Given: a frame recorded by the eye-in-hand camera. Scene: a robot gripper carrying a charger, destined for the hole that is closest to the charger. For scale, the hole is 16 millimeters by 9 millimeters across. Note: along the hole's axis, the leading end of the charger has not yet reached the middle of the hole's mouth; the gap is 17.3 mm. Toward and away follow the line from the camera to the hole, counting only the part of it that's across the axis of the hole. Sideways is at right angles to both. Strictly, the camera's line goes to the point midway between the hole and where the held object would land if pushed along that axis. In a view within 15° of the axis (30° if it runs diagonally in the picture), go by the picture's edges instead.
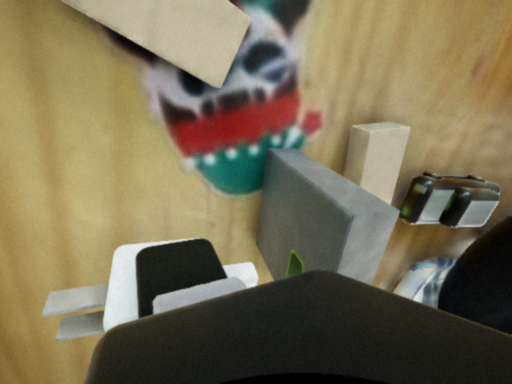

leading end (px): (252,282)
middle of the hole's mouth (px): (293,274)
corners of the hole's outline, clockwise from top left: (292,250), (303,265), (295,298), (285,281)
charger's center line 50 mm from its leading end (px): (84,311)
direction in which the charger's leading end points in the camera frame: [0.93, -0.03, 0.37]
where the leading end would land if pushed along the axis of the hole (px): (296,274)
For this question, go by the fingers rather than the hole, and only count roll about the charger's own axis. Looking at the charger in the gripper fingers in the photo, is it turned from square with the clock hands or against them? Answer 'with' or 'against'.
with
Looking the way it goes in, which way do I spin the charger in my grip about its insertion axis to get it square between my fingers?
Counterclockwise
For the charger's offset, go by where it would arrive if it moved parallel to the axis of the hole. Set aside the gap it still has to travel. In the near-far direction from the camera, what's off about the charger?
It's too near the camera.
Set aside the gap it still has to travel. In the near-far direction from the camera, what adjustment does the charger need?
Move it farther from the camera.
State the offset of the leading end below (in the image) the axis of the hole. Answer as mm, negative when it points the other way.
0.4
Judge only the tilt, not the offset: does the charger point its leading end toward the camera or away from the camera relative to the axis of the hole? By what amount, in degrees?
away, 4°
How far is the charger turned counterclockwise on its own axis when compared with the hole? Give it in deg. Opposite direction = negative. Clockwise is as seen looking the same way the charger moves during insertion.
-10
